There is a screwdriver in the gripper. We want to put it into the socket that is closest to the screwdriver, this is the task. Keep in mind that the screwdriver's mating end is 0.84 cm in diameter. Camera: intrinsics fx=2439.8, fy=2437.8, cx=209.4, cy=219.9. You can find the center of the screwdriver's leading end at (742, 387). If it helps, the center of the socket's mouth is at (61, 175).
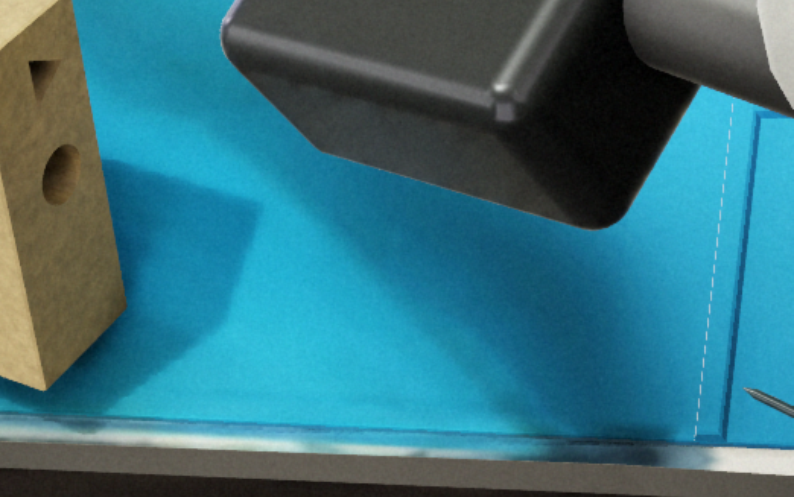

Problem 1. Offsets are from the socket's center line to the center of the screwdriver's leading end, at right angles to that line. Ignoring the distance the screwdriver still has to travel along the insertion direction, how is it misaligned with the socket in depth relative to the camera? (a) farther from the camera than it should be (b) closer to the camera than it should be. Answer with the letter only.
b
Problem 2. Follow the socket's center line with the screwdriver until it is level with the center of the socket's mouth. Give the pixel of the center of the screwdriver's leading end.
(52, 178)
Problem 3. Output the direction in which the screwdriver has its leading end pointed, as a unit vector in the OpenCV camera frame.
[-0.82, -0.41, 0.40]
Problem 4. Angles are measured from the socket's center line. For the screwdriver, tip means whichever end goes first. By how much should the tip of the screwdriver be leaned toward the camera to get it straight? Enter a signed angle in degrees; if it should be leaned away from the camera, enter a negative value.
-6.1°
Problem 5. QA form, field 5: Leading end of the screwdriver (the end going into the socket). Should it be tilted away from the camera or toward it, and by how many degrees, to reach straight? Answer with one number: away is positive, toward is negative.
6.1°
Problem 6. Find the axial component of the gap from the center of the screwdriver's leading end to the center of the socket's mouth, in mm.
113.3
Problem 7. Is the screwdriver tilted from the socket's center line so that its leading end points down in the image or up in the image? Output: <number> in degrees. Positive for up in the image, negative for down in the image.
9.0
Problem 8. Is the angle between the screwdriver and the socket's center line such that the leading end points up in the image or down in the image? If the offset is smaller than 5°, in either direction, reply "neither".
up
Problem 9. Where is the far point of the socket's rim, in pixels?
(78, 180)
